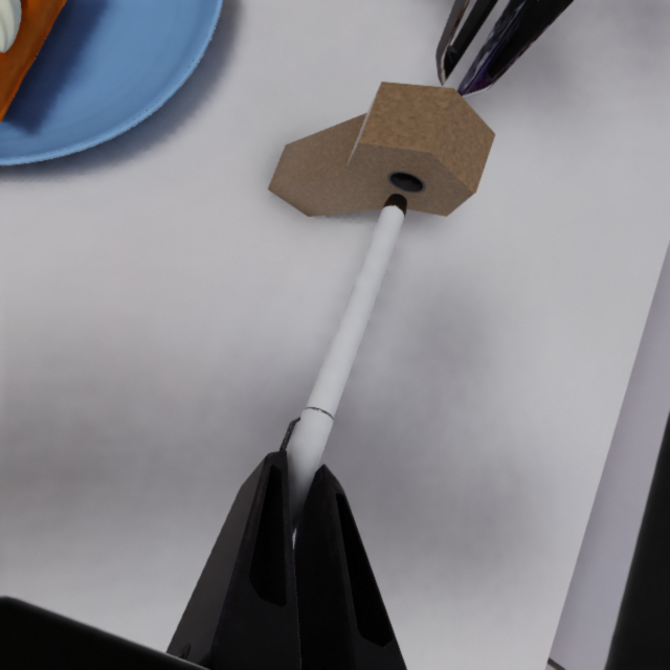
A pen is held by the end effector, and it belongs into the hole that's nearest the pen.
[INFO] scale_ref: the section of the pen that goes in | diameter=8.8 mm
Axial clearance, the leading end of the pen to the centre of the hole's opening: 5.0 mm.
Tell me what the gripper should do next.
Swing the pen's rear end 19° to the far side, pivoting on its leading end. Move the pen 3.1 mm to the near side. Then slide it straight in.

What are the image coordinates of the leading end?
x=399, y=197

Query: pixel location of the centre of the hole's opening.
x=406, y=182

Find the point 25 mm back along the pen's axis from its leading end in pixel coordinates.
x=380, y=247

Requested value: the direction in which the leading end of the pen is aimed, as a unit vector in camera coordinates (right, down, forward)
[0.31, -0.82, 0.48]

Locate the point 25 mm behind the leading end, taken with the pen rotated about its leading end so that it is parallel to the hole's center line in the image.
x=377, y=257

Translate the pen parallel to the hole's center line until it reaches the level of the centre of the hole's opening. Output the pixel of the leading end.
x=403, y=185

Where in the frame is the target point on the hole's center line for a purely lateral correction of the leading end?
x=402, y=194
